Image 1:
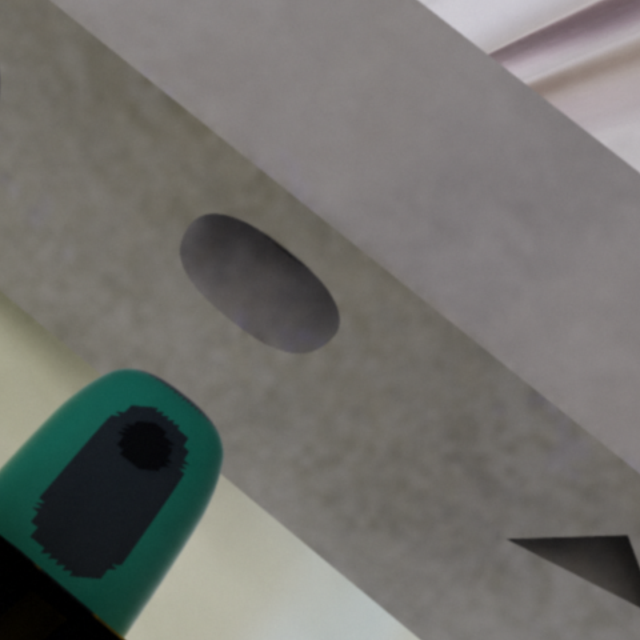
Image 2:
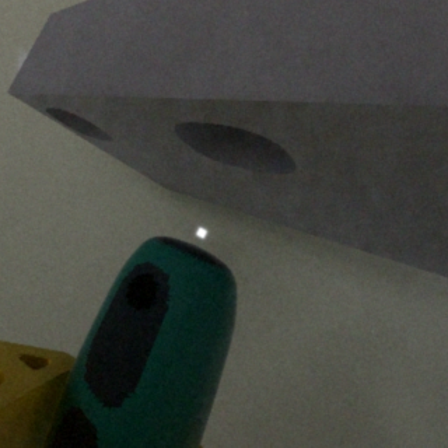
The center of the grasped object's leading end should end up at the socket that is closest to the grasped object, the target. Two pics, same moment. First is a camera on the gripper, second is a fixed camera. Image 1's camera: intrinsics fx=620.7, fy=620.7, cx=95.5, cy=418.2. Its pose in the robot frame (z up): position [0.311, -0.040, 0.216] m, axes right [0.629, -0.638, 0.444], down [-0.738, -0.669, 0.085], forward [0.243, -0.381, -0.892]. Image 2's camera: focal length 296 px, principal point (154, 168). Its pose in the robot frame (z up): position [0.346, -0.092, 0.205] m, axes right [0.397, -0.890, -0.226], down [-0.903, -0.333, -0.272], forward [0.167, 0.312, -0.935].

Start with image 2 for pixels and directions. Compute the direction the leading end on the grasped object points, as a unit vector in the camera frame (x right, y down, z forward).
[0.40, -0.90, 0.20]
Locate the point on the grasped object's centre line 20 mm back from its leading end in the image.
(161, 329)
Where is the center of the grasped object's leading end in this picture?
(194, 244)
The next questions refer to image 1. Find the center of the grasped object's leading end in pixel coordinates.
(177, 400)
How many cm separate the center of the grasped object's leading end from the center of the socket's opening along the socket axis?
2.62 cm
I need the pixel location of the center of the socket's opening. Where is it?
(254, 288)
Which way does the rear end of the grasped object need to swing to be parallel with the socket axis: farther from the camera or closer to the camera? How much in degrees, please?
2 degrees farther
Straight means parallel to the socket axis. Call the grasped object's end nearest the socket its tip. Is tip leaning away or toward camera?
away
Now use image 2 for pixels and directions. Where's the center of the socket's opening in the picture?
(231, 149)
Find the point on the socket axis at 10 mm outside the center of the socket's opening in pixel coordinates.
(217, 184)
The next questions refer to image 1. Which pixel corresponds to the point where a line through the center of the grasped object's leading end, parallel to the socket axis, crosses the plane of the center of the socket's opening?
(267, 289)
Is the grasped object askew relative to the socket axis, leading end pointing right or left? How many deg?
1 degree left
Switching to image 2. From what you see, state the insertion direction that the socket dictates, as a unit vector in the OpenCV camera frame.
[0.40, -0.90, 0.17]
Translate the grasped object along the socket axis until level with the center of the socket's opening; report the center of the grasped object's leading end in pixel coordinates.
(233, 146)
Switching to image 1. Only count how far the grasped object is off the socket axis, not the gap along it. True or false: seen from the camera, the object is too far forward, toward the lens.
True
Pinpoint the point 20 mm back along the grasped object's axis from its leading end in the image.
(102, 496)
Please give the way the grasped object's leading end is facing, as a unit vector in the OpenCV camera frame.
[0.61, -0.74, 0.27]
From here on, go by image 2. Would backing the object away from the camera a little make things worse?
No
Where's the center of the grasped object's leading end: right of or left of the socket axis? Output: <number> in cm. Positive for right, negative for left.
+0.03
